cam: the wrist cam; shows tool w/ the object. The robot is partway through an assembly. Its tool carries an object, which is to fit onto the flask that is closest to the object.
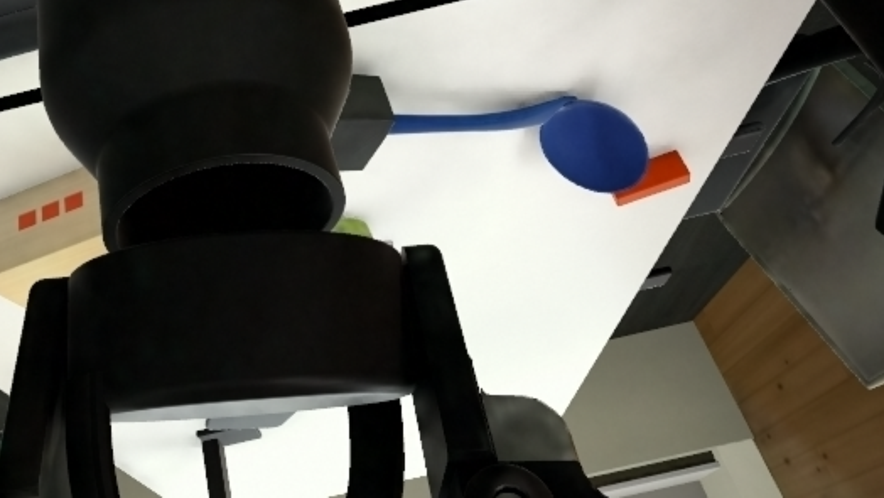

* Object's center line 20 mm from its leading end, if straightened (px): [255, 378]
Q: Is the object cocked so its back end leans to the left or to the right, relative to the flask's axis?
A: Left
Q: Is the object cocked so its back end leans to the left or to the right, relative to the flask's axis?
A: Left
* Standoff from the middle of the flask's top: 18 mm
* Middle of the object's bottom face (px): [236, 271]
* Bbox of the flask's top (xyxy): [102, 154, 345, 281]
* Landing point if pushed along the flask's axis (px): [221, 188]
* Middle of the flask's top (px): [226, 225]
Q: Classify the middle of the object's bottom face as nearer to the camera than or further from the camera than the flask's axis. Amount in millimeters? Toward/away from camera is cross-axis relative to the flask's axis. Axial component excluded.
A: 15 mm nearer
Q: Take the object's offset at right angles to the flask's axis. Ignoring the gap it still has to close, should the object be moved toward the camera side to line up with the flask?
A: No
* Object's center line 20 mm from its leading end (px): [243, 385]
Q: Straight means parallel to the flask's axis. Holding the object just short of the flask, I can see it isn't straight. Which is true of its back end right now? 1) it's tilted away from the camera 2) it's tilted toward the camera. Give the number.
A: 1
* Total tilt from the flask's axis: 15°
